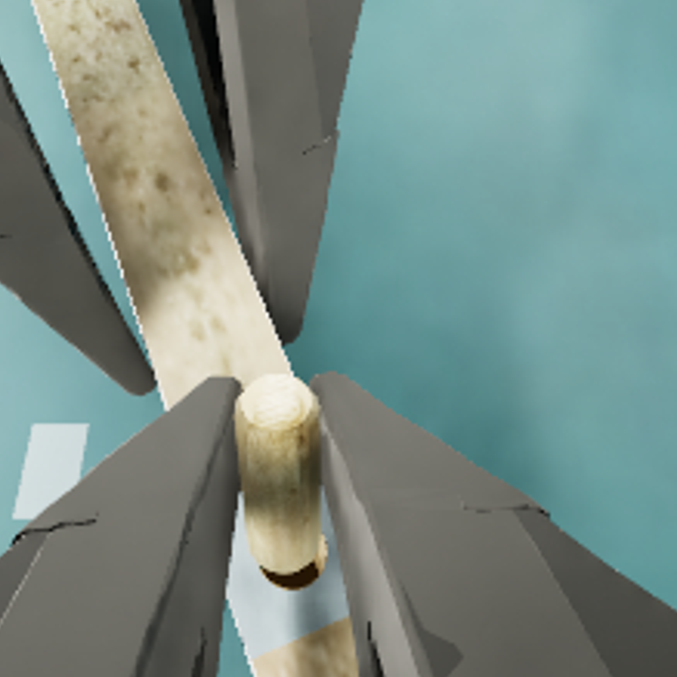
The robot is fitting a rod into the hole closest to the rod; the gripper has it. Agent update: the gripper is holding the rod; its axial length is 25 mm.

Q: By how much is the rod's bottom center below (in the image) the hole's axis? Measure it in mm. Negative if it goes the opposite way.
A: 0.4
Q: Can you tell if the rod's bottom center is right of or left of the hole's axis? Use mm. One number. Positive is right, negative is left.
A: -0.8
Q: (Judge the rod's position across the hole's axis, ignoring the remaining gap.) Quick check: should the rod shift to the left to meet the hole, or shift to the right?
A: It should shift to the right.
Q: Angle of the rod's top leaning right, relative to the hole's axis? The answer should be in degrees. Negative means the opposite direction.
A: -1
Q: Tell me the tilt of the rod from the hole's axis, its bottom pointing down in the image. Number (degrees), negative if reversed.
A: 17
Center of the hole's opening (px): [291, 551]
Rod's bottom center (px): [284, 545]
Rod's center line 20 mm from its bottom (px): [278, 433]
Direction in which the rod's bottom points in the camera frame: [0.03, 0.79, 0.61]
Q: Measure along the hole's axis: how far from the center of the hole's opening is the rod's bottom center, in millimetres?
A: Hard to tell from nearly end-on: about 0 to 7 mm. A side view would settle it.
